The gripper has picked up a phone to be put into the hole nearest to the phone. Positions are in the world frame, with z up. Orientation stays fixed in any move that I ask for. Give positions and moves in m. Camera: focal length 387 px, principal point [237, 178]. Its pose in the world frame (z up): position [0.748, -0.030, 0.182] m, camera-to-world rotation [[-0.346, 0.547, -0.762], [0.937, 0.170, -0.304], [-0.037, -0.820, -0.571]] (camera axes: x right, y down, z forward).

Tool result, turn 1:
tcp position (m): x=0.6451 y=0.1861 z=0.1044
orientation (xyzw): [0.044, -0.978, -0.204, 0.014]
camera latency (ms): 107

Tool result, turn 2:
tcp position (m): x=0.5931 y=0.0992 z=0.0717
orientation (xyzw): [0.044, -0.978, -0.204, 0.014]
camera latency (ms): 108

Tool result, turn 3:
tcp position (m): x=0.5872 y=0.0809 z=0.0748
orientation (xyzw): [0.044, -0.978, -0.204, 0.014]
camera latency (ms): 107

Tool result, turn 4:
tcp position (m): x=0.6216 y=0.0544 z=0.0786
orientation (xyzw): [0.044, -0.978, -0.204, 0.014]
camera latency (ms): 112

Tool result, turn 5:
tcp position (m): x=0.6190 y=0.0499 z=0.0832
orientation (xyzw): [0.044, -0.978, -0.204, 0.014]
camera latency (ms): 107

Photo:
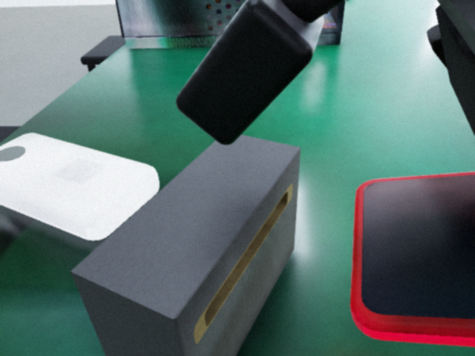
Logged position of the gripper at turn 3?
x=0.5872 y=0.0809 z=0.0748
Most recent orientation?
[0.044, -0.978, -0.204, 0.014]
